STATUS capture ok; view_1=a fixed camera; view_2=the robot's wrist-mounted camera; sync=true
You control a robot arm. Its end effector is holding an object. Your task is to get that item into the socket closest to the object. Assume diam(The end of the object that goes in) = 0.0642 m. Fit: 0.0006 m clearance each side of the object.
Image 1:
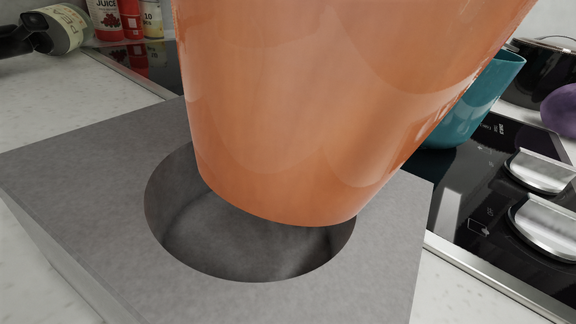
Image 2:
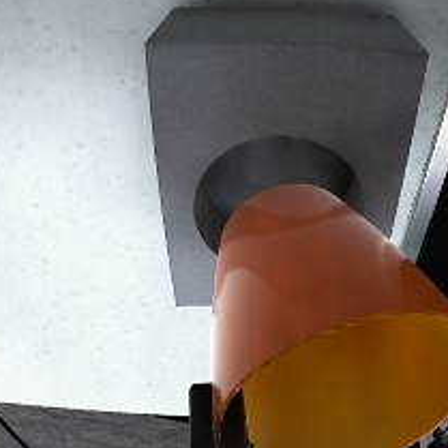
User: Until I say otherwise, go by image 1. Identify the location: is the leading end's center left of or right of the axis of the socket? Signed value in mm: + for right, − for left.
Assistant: 7.3
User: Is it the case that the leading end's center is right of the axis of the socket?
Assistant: Yes
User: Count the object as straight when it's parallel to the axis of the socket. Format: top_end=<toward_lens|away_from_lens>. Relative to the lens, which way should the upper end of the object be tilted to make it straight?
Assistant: top_end=toward_lens
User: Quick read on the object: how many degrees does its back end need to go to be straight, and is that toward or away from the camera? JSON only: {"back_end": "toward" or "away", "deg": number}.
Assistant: {"back_end": "toward", "deg": 11}
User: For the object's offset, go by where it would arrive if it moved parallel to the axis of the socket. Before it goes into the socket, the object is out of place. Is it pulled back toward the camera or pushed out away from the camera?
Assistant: Pulled back
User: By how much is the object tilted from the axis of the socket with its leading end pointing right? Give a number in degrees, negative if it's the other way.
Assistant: -5
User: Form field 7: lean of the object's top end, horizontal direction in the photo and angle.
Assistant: Right, 5°
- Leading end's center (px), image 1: (283, 172)
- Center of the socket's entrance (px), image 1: (257, 183)
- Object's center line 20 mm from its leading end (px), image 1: (301, 109)
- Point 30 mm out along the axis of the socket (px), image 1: (267, 96)
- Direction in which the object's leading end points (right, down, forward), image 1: [-0.26, 0.87, 0.42]
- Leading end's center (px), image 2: (285, 238)
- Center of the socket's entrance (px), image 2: (279, 212)
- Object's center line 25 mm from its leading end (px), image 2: (303, 282)
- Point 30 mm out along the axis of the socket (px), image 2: (281, 264)
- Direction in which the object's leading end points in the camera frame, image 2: [-0.29, -0.70, 0.65]
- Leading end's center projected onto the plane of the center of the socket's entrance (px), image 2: (284, 227)
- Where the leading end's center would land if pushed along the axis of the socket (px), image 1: (279, 189)
